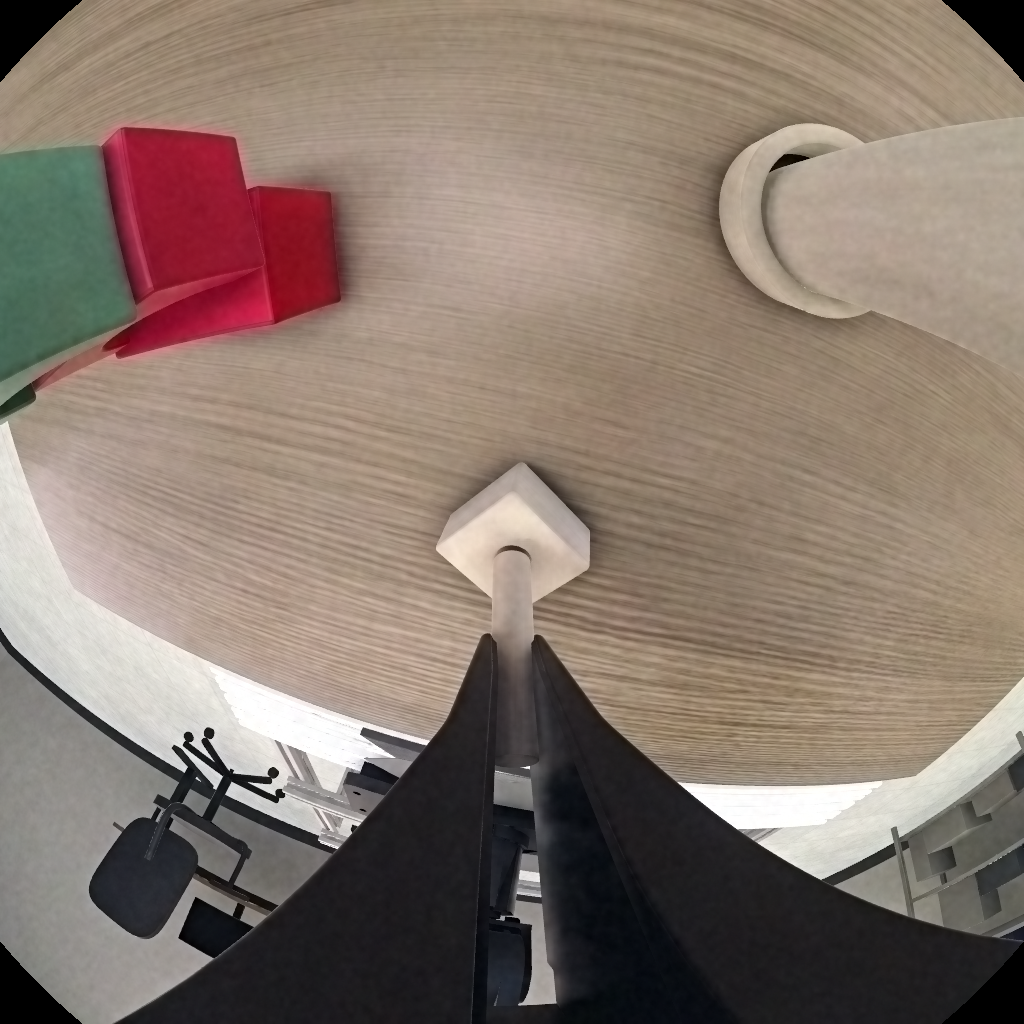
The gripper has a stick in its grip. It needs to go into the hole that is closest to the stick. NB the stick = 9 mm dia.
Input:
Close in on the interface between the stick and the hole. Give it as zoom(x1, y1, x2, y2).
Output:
zoom(390, 470, 610, 690)
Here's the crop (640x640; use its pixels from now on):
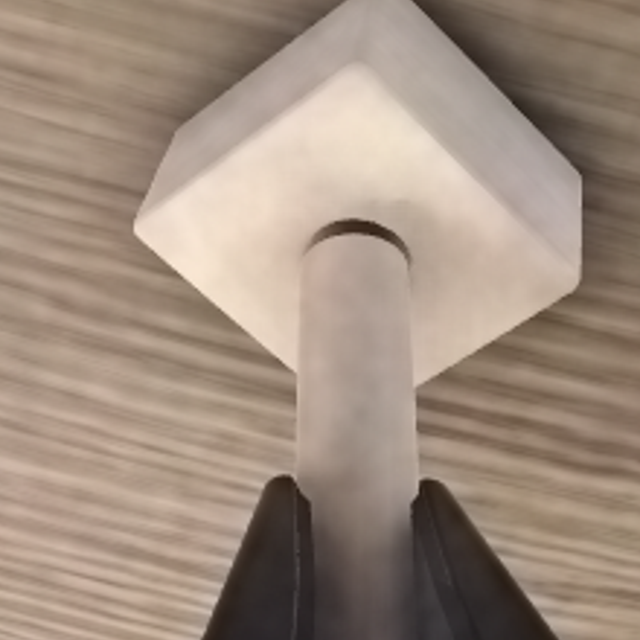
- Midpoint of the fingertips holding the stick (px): (345, 508)
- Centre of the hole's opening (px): (358, 266)
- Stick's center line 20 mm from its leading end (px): (356, 472)
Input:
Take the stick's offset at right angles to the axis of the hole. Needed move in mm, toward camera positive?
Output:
-4.4 mm
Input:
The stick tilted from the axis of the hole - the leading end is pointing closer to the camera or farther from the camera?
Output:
Closer
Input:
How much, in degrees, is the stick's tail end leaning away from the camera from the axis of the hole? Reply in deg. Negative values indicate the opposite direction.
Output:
8
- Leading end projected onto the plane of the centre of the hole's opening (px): (363, 227)
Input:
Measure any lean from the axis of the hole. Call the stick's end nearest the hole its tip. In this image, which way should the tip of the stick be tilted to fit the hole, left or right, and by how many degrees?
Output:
Right, 11 degrees
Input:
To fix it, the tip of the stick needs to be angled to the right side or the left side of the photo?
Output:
It needs to be angled to the right side.
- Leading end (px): (353, 267)
